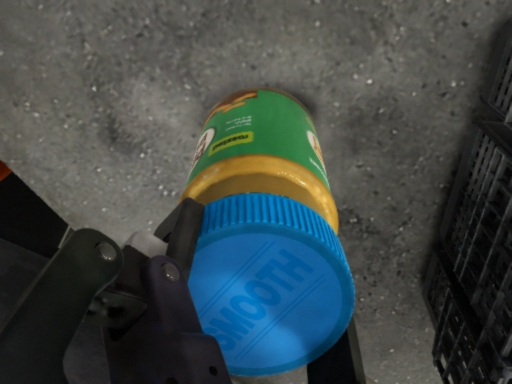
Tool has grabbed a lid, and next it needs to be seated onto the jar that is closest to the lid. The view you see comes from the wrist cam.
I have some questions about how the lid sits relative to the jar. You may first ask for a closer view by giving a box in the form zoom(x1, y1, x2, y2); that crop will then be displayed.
zoom(160, 84, 460, 384)
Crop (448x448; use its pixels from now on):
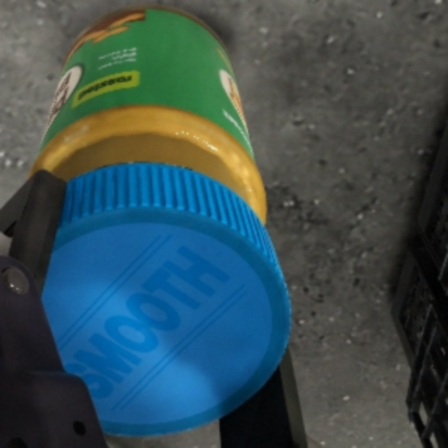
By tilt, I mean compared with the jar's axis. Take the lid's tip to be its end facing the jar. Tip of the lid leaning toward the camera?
No
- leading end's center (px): (141, 280)
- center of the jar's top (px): (143, 264)
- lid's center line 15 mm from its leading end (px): (142, 317)
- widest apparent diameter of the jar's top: 239 px
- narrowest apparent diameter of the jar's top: 187 px
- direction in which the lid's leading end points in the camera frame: [-0.03, -0.46, 0.89]
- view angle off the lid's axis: 37°
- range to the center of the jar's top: 19.3 cm
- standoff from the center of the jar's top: 7.2 mm
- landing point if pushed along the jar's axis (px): (141, 263)
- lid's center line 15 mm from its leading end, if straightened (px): (140, 320)
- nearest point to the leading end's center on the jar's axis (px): (142, 281)
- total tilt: 4°
